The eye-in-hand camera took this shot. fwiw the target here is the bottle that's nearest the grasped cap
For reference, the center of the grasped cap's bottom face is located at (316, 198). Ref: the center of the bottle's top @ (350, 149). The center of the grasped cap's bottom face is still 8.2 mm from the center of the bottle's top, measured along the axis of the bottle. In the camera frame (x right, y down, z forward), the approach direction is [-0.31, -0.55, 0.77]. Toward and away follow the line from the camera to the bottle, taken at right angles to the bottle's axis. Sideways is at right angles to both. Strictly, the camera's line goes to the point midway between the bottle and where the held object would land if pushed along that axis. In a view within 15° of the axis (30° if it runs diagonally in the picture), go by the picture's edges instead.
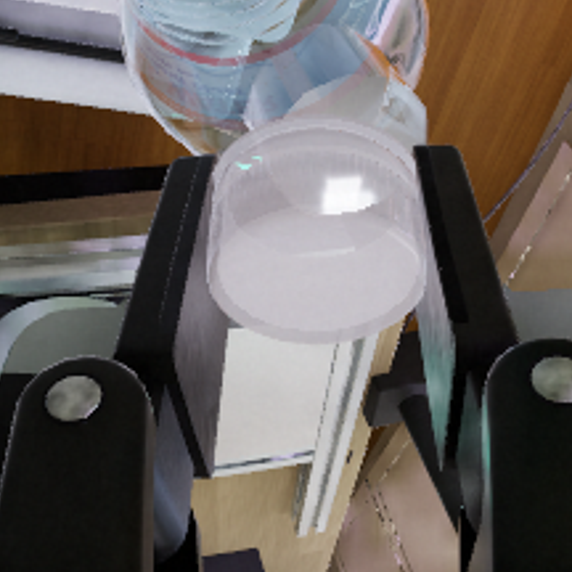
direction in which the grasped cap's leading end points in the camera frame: [-0.05, -0.66, 0.75]
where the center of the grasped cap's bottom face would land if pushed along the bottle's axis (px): (300, 163)
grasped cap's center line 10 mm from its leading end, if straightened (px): (339, 247)

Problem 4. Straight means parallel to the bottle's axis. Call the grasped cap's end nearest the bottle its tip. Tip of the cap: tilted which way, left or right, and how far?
16° to the right

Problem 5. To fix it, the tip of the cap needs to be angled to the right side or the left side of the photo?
It needs to be angled to the left side.
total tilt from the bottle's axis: 16 degrees
